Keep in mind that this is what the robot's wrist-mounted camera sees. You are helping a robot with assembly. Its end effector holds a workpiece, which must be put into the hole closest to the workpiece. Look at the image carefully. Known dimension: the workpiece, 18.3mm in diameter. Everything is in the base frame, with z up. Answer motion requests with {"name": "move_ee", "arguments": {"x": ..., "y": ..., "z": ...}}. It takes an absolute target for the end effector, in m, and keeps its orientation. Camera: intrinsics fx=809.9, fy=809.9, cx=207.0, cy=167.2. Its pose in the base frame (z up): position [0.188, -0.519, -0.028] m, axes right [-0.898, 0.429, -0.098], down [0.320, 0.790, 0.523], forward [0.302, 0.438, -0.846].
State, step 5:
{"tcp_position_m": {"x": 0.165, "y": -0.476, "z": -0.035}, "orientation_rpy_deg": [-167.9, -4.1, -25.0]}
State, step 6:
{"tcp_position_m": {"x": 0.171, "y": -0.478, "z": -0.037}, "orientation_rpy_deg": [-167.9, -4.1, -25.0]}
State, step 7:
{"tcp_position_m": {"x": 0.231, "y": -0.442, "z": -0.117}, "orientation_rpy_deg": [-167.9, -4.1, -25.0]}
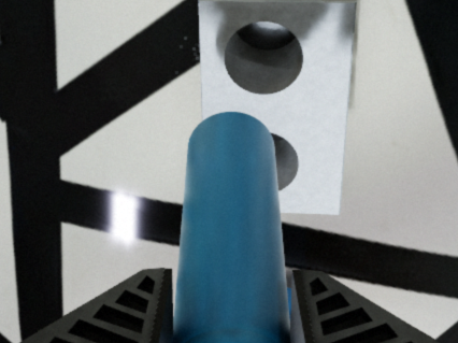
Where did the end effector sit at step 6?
{"x": 0.171, "y": -0.478, "z": -0.037}
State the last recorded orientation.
[-167.9, -4.1, -25.0]
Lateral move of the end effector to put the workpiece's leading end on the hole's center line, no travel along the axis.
{"name": "move_ee", "arguments": {"x": 0.224, "y": -0.444, "z": -0.117}}
